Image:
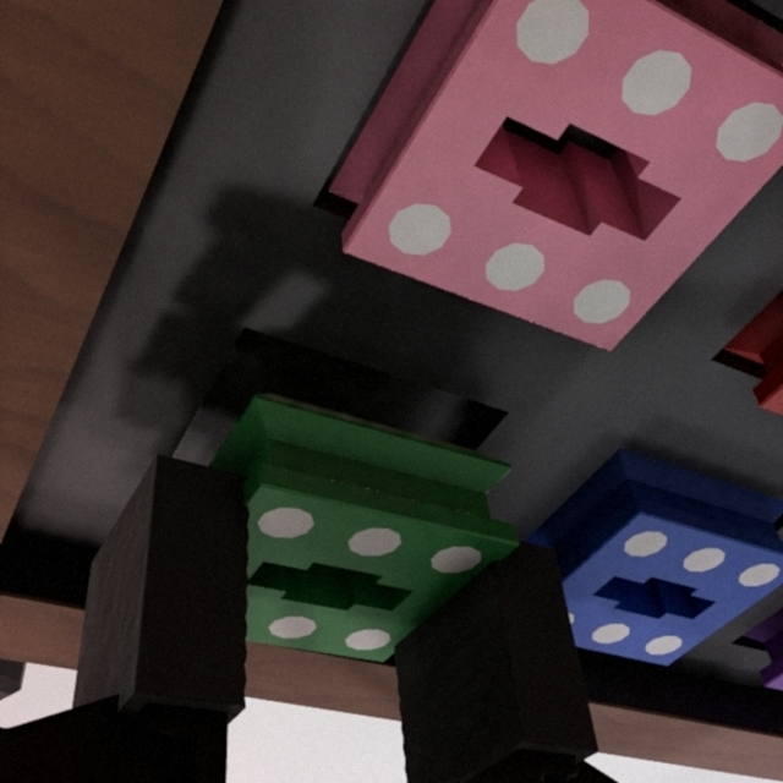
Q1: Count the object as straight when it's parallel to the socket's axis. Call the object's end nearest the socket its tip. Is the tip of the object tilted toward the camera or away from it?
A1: toward
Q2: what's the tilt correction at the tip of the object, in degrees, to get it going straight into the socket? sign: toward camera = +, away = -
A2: -4°
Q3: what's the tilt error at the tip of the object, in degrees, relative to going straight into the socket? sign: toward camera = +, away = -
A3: +4°
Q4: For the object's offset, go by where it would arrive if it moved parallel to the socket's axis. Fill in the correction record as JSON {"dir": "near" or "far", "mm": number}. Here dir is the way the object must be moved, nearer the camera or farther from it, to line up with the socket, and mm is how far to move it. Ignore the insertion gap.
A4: {"dir": "far", "mm": 0.8}
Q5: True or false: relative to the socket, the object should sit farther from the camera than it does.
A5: True
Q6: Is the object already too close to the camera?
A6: Yes
